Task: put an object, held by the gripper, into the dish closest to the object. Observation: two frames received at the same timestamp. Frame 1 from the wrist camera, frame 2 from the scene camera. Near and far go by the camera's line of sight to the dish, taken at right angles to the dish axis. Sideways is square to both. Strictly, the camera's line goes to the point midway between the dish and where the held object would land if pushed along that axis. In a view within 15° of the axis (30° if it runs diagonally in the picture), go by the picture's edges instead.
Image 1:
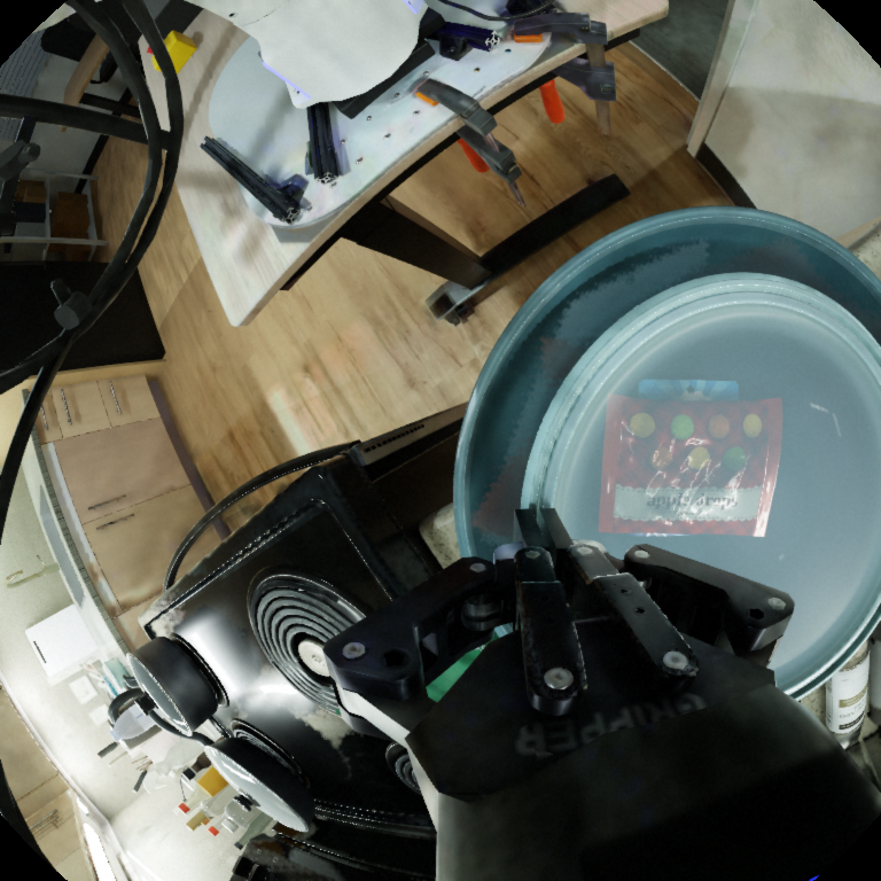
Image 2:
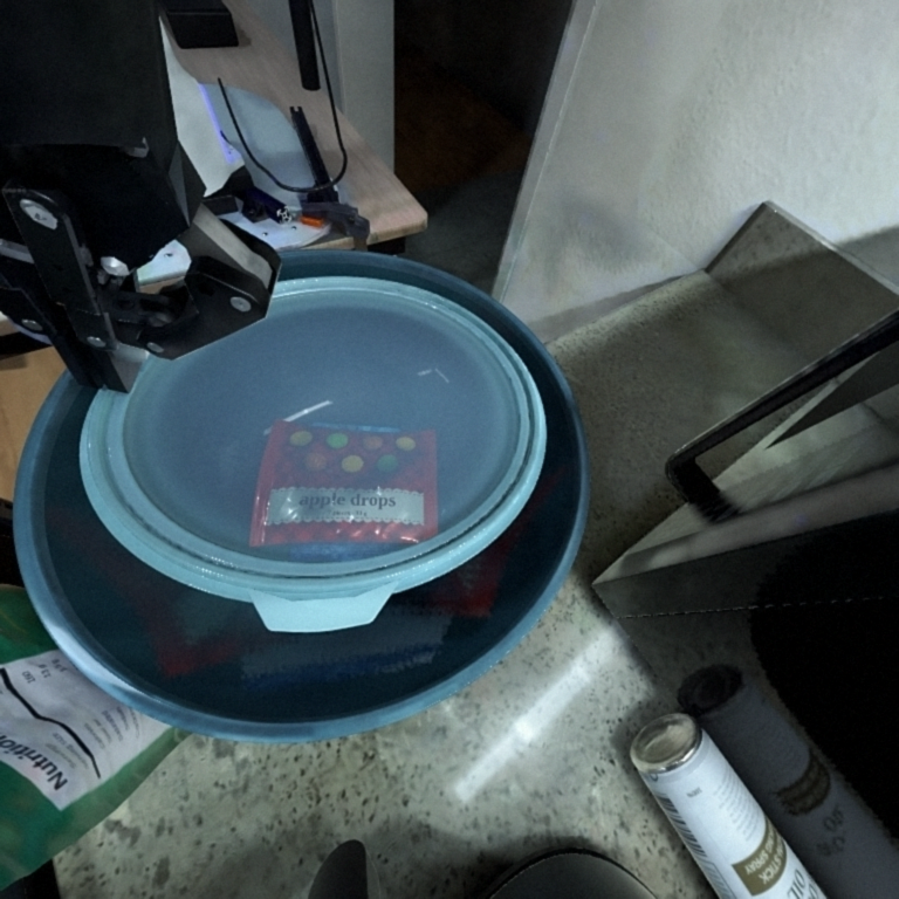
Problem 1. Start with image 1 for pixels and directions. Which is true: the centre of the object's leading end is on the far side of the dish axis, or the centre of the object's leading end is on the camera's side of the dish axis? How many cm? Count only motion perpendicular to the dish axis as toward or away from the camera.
0.0 cm
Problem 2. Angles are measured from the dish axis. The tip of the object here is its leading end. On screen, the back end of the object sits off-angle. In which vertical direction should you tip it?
Down
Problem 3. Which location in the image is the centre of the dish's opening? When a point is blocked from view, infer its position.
[739, 518]
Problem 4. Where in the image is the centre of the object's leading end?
[749, 530]
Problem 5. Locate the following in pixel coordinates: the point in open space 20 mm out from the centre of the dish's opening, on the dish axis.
[752, 535]
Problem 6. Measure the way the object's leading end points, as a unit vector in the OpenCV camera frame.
[0.37, -0.01, 0.93]
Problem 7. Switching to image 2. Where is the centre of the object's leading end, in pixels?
[340, 403]
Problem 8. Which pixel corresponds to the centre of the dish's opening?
[343, 418]
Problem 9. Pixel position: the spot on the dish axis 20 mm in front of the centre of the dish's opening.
[339, 398]
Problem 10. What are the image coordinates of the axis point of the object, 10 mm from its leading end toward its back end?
[338, 390]
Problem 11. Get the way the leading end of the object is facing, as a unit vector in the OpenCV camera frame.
[-0.14, 0.61, 0.78]
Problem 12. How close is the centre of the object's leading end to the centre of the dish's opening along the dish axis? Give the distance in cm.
1.5 cm
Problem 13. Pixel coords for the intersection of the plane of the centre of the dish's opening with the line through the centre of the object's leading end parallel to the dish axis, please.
[343, 418]
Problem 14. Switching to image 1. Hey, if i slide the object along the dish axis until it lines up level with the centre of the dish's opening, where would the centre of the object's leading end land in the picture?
[739, 518]
